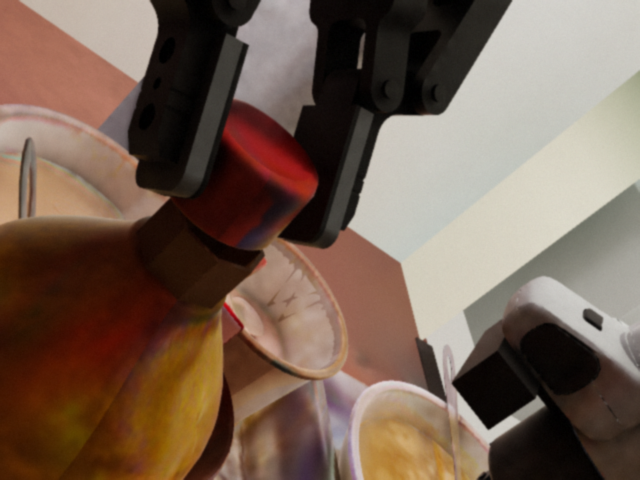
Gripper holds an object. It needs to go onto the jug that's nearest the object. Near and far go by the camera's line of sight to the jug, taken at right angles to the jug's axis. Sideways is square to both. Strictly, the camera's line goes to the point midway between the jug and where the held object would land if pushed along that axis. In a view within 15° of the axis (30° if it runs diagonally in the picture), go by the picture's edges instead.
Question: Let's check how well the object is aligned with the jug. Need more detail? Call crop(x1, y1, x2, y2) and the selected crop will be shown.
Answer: crop(110, 120, 320, 330)
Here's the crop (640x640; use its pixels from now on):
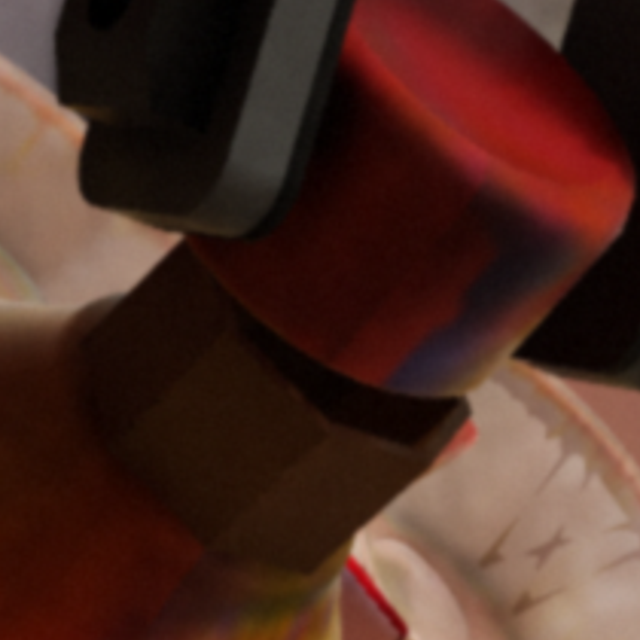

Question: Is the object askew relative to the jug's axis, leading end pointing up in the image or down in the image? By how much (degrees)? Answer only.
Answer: down, 5.7°

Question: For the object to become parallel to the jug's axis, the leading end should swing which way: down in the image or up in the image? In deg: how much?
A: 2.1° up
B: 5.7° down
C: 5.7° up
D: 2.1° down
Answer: C

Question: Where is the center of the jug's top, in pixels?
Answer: (337,321)

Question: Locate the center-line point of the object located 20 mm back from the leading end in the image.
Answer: (461,80)

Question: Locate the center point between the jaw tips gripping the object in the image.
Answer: (407,228)

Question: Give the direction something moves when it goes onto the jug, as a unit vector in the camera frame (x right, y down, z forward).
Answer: [-0.68, 0.60, 0.42]

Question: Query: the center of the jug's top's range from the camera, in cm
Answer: 22.5 cm

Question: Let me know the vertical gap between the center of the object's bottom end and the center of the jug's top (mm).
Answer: 4.1 mm

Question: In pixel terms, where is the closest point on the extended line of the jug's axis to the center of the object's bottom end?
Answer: (368,292)

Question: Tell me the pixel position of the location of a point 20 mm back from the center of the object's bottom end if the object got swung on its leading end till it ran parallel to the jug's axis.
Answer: (478,97)

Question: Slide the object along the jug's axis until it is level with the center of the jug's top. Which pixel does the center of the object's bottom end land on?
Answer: (292,278)
